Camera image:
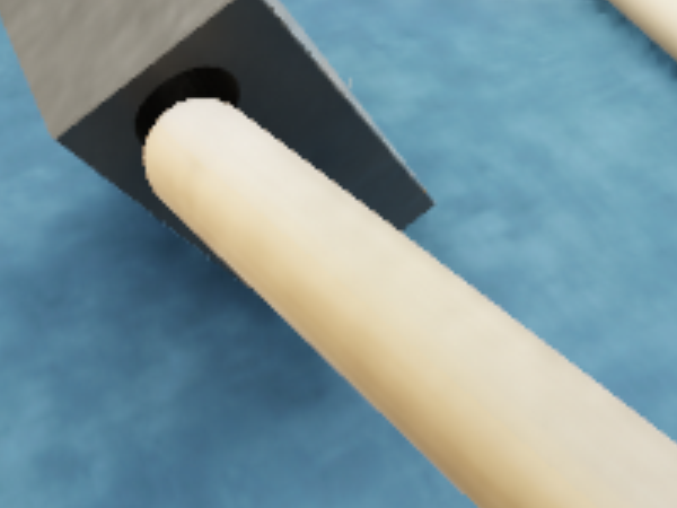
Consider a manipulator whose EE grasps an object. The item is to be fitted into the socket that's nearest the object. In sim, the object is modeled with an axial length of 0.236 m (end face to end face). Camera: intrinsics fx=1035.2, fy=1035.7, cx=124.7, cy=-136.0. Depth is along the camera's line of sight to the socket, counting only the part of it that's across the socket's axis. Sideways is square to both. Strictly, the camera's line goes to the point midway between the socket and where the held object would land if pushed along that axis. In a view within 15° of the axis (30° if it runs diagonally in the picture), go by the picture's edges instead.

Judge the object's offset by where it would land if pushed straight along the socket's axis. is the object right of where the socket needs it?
no

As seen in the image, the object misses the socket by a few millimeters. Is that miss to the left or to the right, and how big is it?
To the left, 3 mm

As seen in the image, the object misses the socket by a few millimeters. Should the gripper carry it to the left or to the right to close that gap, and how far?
To the right, 3 mm

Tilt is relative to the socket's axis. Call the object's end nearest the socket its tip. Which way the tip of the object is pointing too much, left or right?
It points too much to the left.

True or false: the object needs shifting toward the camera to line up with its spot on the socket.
False

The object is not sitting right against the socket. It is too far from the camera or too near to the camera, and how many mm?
Too near to the camera, by 4 mm.

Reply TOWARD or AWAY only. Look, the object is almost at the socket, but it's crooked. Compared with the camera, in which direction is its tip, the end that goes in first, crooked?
AWAY
